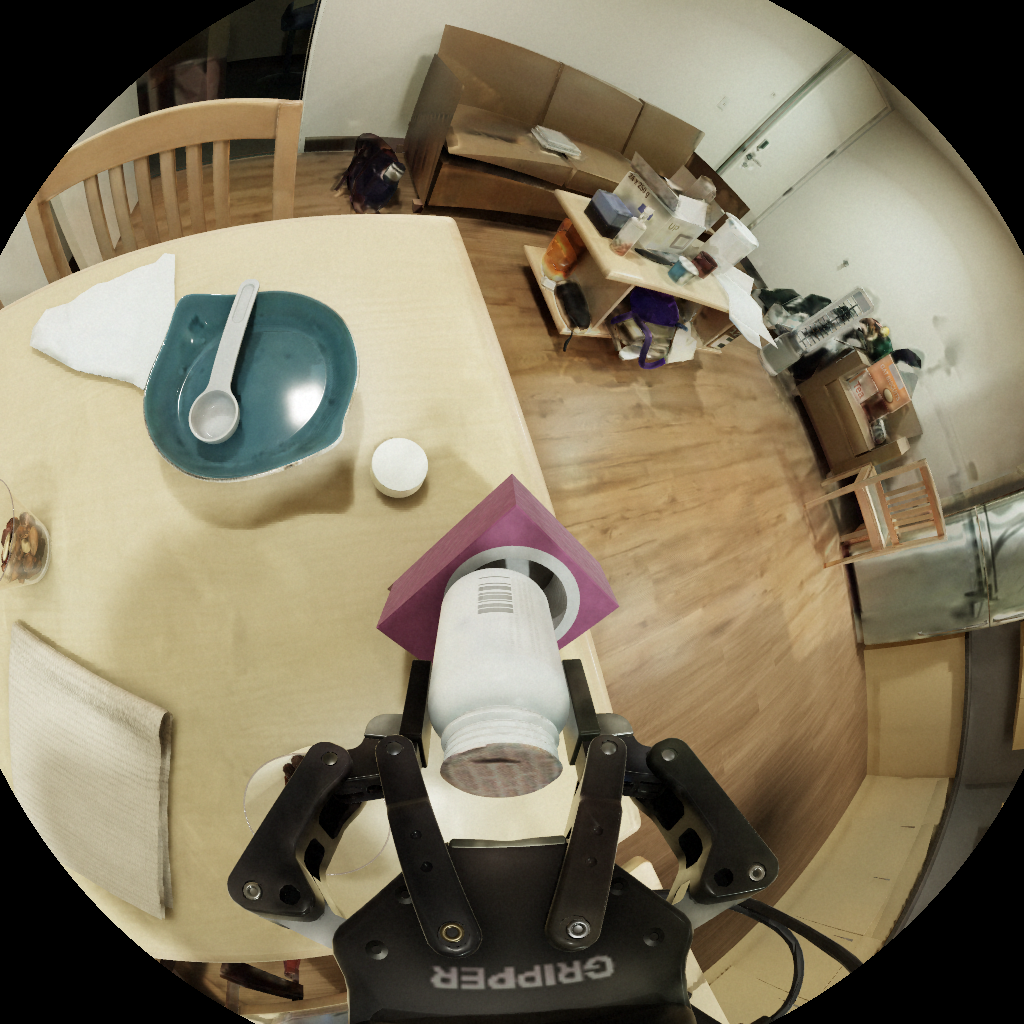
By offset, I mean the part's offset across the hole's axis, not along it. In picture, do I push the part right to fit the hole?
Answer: Yes
